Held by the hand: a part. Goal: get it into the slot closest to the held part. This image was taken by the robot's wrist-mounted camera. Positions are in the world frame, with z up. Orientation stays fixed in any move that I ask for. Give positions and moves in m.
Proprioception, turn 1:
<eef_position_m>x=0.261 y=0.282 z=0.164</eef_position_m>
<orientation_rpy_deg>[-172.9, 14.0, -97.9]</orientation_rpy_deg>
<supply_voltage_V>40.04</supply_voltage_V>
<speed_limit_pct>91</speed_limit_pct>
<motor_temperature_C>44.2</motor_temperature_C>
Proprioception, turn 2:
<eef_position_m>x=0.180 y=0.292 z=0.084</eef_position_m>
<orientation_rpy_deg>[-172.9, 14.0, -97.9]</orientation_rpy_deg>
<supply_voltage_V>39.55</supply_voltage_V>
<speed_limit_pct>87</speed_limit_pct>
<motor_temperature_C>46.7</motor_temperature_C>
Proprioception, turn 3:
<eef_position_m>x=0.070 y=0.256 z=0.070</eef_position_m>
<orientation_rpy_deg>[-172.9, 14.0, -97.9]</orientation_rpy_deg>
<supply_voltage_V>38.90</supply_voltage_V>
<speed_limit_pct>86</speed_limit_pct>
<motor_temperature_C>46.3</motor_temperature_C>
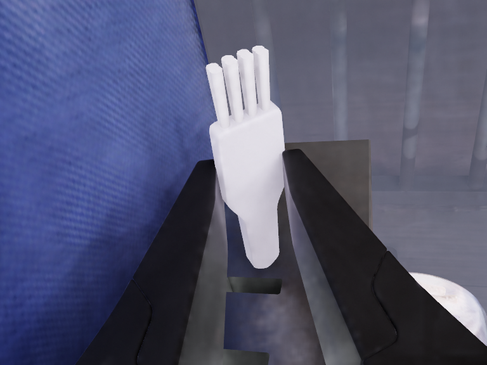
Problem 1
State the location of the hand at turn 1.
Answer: x=0.261 y=0.282 z=0.164
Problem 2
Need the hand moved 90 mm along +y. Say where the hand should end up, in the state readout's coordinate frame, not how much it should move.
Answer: x=0.070 y=0.346 z=0.070
